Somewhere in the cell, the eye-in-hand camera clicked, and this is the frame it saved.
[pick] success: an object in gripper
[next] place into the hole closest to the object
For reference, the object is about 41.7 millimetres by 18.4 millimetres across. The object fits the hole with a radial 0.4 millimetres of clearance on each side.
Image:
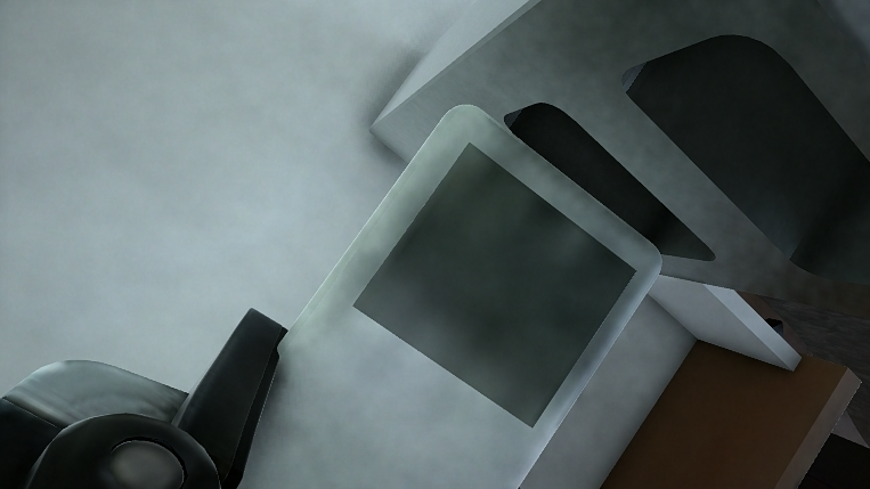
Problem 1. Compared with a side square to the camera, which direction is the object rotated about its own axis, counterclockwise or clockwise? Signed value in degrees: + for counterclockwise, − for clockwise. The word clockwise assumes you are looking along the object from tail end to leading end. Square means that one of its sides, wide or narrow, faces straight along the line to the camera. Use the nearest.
-15
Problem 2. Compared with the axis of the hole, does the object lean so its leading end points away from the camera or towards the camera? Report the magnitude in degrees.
Towards, 1°
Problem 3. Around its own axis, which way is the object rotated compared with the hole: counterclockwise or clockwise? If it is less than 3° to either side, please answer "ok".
Counterclockwise
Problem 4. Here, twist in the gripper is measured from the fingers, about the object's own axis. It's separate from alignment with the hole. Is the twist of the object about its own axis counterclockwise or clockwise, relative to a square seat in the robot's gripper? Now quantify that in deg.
Counterclockwise, 7°
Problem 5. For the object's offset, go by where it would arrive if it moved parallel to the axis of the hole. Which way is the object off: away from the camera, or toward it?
toward
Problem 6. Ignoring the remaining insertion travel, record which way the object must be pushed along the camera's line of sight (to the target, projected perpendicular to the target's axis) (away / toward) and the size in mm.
Away, 6.0 mm
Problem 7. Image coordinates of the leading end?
[554, 182]
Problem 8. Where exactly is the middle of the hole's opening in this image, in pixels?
[607, 188]
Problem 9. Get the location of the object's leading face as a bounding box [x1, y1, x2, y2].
[448, 92, 674, 253]
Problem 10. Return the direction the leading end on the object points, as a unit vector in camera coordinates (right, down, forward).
[0.58, -0.81, 0.08]
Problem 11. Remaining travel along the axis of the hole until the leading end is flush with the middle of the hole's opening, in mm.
6.1 mm
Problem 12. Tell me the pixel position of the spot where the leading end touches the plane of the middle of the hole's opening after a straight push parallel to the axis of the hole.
[574, 152]
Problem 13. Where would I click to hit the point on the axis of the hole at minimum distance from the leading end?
[588, 217]
